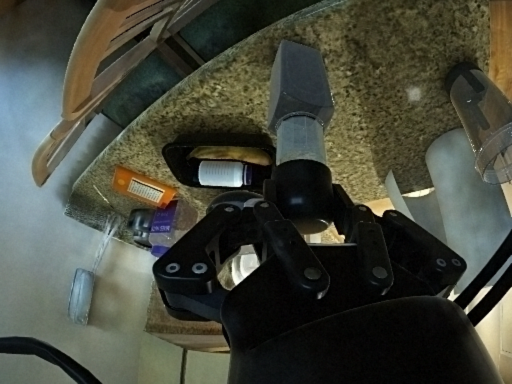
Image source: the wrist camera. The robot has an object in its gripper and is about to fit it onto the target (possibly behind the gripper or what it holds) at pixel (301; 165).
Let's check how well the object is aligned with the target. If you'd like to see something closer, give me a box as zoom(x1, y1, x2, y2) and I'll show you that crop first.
zoom(220, 120, 370, 270)
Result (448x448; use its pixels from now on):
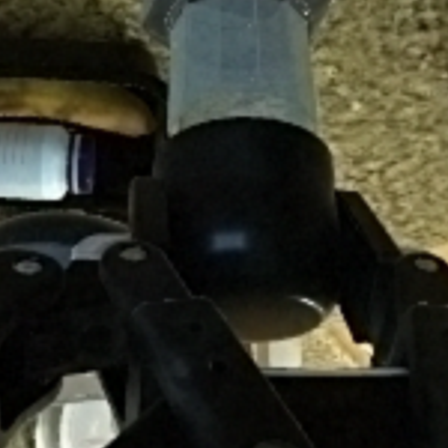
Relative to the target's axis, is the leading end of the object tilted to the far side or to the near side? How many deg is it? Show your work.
Leading end at (243, 168)
30 mm back along its center line: (244, 277)
If it were straight, that would be at (244, 275)
The difference has a component of 2.6 px to the far side
At about 1.75 px/mm, that's 2.6 / 1.75 = 1.5 mm
Its tail end leans asin(1.5 / 30) = 3° that way, so its leading end points to the near side
So: Near side, 3°
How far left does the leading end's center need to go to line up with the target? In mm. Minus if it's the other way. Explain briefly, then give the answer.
Leading end at (243, 168), target at (243, 136)
Gap along the axis ≈ 10.1 mm
Pushed straight on, it lands at (242, 136)
Its miss has a component of 0.6 px left
Scale that way ≈ 3.76 px/mm
Offset = 0.6 / 3.76 = 0.2 mm
So: -0.2
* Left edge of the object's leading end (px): (154, 169)
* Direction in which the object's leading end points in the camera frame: [0.08, -0.89, 0.44]
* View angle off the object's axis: 59°
